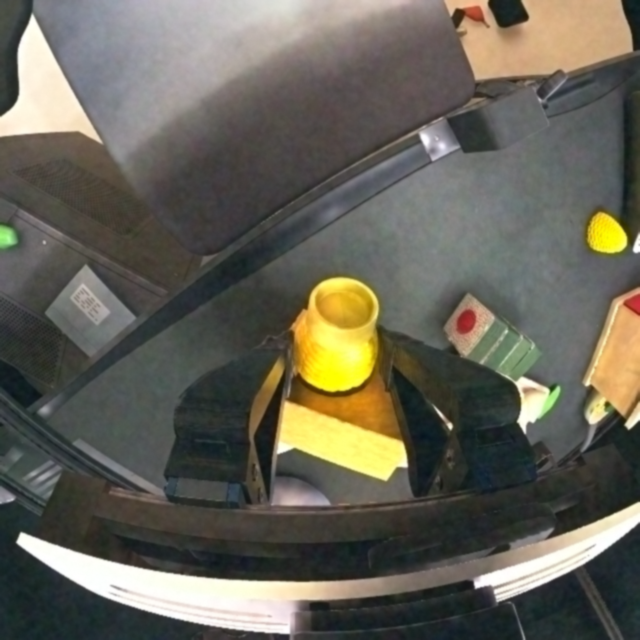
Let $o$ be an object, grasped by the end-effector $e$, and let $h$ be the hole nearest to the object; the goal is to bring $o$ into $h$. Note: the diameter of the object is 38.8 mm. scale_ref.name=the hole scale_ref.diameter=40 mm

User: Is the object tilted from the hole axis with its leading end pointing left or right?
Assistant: left
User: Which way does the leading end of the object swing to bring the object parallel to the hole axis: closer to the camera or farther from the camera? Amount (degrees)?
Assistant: closer, 11.0 deg
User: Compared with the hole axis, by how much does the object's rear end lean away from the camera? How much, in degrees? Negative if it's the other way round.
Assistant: -11.0
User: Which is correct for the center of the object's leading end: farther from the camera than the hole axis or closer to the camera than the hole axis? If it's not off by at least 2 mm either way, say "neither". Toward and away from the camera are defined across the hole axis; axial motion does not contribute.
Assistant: neither
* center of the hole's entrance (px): (333, 362)
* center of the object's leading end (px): (333, 355)
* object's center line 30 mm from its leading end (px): (341, 316)
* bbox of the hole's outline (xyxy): [291, 332, 374, 396]
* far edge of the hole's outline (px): (337, 333)
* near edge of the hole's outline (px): (328, 396)
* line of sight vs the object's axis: 30.8 deg
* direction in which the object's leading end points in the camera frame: [-0.07, 0.59, 0.80]
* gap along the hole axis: 5.1 mm
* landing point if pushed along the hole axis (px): (332, 362)
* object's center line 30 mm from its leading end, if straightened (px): (340, 305)
